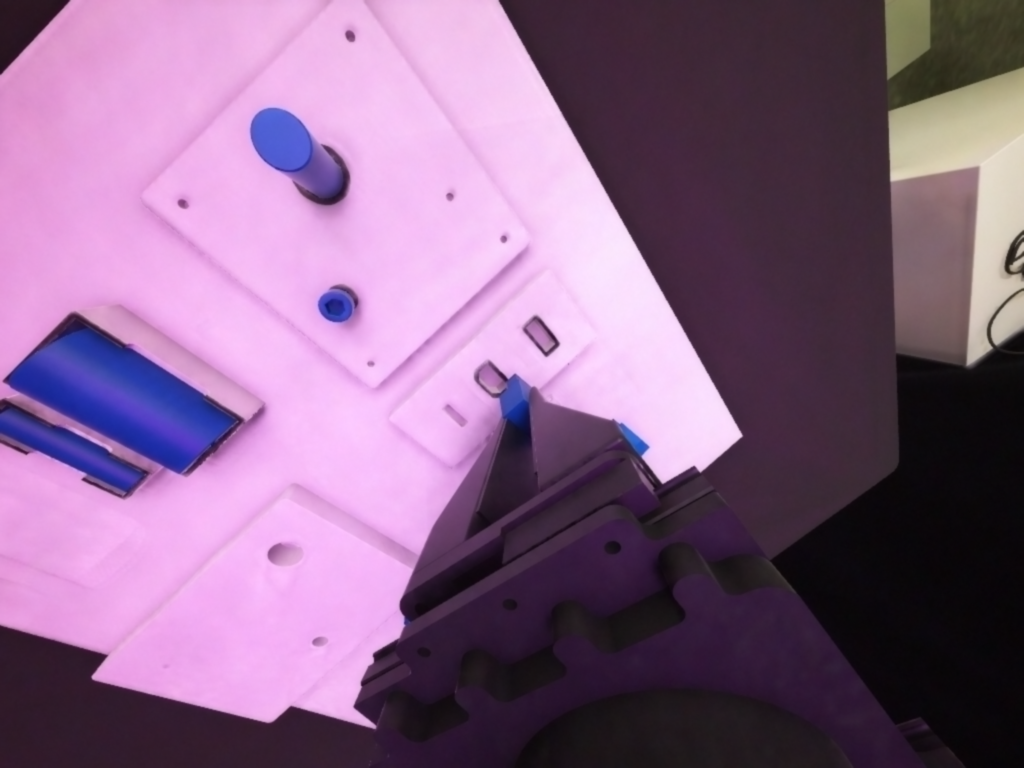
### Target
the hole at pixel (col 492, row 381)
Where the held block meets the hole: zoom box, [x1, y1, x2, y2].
[470, 320, 600, 450]
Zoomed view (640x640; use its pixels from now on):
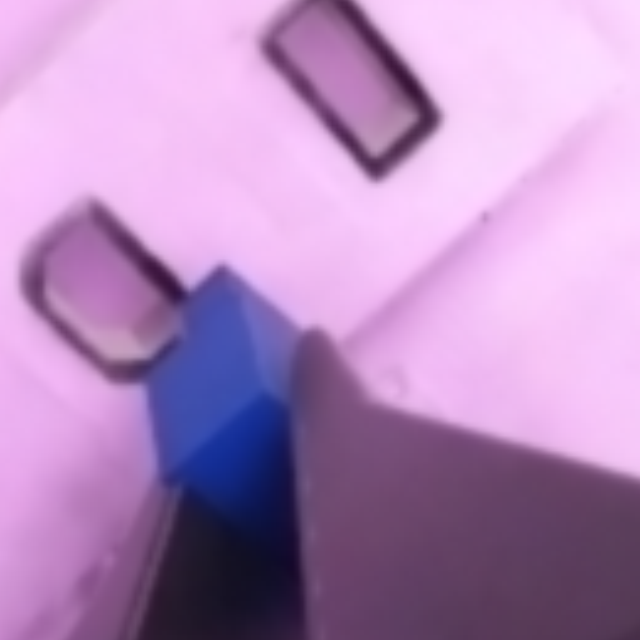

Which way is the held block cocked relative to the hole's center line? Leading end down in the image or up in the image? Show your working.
Leading end at (252,338)
20 mm back along its center line: (286,459)
If it were straight, that would be at (317,419)
The difference has a component of 39.1 px down in the image
At about 10.63 px/mm, that's 39.1 / 10.63 = 3.7 mm
Its back end leans asin(3.7 / 20) = 11° that way, so its leading end points up in the image
Final answer: up

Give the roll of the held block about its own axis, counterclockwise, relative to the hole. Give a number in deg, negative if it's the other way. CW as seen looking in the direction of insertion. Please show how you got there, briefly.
Across its leading end, its midline runs from (223,363) to (281,312)
Matched to the hole, that would run from (220,361) to (284,314)
So it's rolled about 6° counterclockwise
Final answer: +6

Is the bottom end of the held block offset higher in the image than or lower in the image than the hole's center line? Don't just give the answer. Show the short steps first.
Leading end at (252,338), hole at (108,301)
Gap along the axis ≈ 30.0 mm
Pushed straight in, it lands at (179,246)
Its miss has a component of 49.0 px up in the image
Scale that way ≈ 8.33 px/mm
Offset = 49.0 / 8.33 = 5.9 mm
Final answer: higher

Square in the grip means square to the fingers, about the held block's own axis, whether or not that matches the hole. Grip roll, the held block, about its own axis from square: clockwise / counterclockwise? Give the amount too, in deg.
counterclockwise, 5°
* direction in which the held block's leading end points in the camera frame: [-0.12, -0.51, 0.85]
